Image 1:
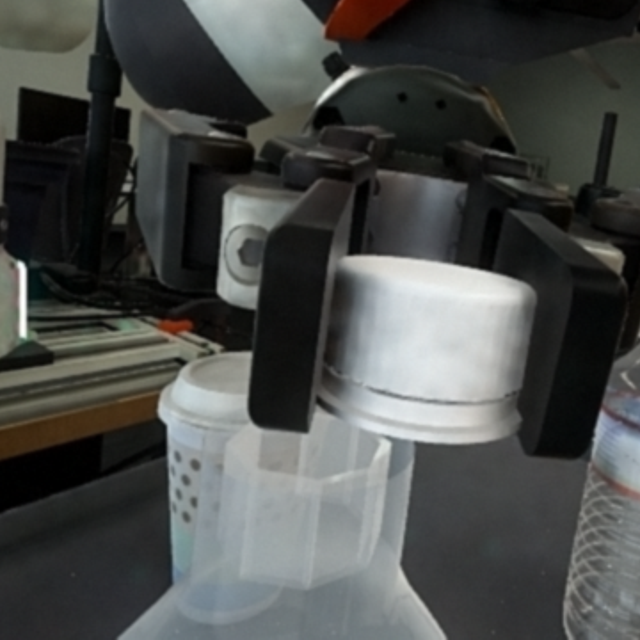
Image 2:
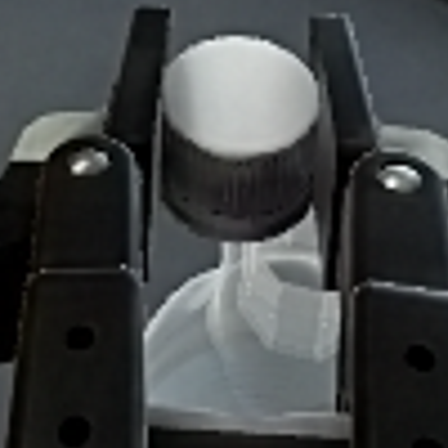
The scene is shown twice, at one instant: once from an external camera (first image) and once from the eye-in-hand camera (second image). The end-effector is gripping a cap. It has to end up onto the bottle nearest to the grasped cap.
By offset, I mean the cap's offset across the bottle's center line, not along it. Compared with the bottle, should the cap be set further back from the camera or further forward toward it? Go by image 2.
Further forward
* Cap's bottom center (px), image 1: [417, 398]
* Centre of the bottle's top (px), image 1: [312, 442]
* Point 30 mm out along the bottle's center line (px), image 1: [338, 219]
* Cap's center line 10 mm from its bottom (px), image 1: [428, 322]
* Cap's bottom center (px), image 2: [234, 170]
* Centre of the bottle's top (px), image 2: [309, 238]
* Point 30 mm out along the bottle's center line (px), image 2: [328, 88]
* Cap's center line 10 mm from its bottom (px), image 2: [238, 122]
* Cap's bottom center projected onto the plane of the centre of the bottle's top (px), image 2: [231, 212]
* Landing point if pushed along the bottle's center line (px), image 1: [408, 465]

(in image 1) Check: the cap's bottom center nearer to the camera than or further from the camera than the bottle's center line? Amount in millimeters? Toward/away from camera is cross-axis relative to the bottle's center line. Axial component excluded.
3.7 mm nearer
